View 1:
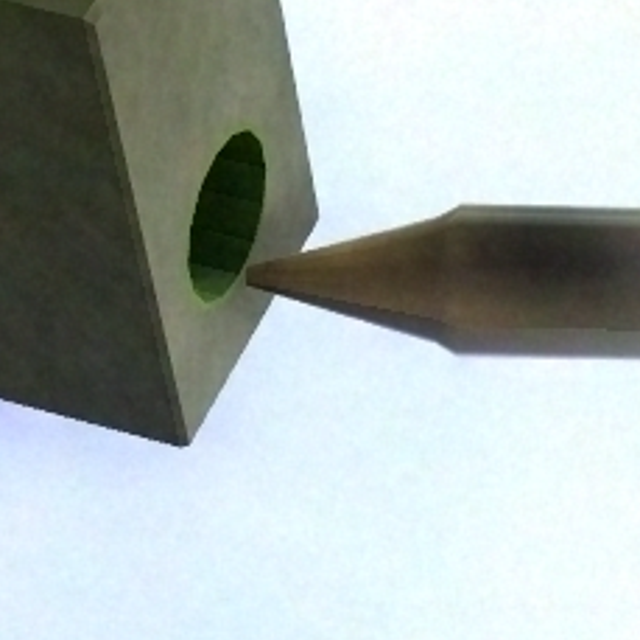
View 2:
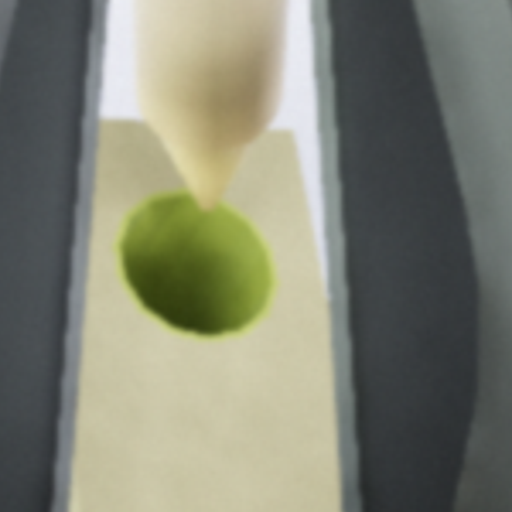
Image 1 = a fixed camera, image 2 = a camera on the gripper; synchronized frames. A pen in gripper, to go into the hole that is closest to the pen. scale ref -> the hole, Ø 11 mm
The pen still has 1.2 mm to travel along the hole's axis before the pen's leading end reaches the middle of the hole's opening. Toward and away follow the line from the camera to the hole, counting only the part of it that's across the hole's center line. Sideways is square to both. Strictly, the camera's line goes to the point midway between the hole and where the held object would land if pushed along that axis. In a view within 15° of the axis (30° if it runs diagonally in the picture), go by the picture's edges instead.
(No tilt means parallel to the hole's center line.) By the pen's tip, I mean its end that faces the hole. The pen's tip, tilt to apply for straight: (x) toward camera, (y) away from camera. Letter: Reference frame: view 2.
x
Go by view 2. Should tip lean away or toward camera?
toward
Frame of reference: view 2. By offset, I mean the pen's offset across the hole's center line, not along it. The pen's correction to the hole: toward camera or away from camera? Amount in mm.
Toward camera, 3.8 mm.
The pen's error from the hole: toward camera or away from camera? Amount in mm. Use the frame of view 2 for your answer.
Away from camera, 3.8 mm.
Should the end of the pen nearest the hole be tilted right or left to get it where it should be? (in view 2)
left
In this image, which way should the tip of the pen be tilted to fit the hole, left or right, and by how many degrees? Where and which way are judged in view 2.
Left, 18 degrees
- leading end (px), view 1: (246, 276)
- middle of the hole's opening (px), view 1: (227, 216)
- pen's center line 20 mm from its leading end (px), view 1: (566, 282)
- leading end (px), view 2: (207, 204)
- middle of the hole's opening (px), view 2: (197, 264)
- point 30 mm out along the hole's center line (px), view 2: (376, 18)
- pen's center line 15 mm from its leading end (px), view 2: (209, 75)
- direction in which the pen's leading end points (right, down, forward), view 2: [-0.09, 0.59, 0.80]
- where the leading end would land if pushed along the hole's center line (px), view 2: (201, 212)
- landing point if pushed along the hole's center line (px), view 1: (229, 271)
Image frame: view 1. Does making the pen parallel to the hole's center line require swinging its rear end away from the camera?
no
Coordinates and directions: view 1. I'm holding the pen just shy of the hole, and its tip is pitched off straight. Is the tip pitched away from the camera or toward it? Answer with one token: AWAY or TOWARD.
TOWARD
